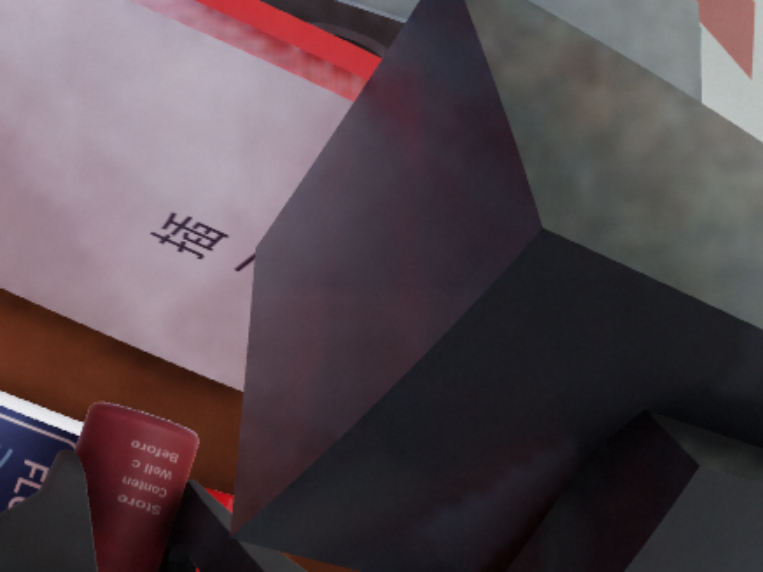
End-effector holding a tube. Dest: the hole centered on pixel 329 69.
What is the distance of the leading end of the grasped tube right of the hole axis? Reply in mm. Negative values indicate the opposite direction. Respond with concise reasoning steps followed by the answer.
Leading end at [146, 417], hole at [329, 69]
Gap along the axis ≈ 75.7 mm
Pushed straight in, it lands at [250, 91]
Its miss has a component of 70.4 px left
Scale that way ≈ 4.62 px/mm
Offset = 70.4 / 4.62 = 15.2 mm
Final answer: -15.2
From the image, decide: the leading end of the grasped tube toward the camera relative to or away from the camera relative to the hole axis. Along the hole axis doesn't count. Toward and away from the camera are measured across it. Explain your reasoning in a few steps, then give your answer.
Leading end at [146, 417], hole at [329, 69]
Gap along the axis ≈ 75.7 mm
Pushed straight in, it lands at [250, 91]
Its miss has a component of 42.5 px away from the camera
Scale that way ≈ 2.32 px/mm
Offset = 42.5 / 2.32 = 18.3 mm
Final answer: away
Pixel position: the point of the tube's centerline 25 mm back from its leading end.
[107, 536]
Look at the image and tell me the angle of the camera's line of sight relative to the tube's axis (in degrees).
85 degrees
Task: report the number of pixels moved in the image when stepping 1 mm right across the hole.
4.8
